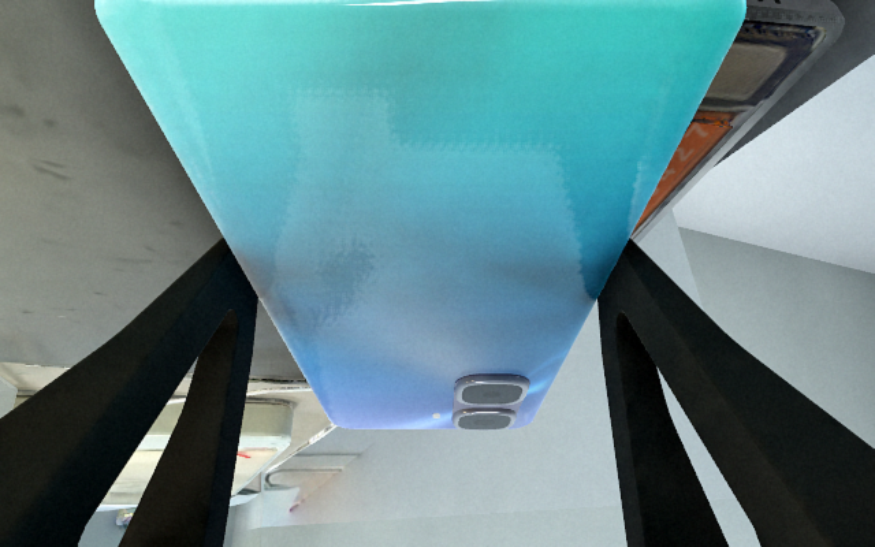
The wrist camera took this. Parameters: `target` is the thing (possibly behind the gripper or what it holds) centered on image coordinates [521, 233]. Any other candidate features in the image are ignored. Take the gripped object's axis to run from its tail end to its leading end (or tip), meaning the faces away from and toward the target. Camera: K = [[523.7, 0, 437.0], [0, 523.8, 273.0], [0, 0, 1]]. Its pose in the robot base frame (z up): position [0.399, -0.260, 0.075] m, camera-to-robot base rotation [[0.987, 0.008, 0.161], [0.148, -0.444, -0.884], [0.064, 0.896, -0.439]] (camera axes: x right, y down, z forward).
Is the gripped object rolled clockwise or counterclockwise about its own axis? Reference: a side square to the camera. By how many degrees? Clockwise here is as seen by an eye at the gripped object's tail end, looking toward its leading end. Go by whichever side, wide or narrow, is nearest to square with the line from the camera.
0.9 degrees counterclockwise
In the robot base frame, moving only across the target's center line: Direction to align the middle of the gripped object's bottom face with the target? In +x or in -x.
+x
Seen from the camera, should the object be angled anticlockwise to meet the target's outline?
No
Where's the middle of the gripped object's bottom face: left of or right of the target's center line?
Left
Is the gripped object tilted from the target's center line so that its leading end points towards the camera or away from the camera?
Away
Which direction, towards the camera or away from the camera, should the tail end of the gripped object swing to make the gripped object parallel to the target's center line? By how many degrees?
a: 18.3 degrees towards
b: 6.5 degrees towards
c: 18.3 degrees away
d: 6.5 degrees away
d
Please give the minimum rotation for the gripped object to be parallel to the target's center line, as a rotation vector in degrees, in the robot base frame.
[6, 5, 0]
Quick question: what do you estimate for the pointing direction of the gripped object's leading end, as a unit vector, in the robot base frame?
[0.08, -0.10, -0.99]
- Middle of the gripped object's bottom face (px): (429, 324)
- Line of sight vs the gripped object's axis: 63.3 degrees
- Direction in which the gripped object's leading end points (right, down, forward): [0.00, -0.85, 0.53]
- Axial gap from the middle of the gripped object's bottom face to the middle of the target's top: 0.023 m
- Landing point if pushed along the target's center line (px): (423, 240)
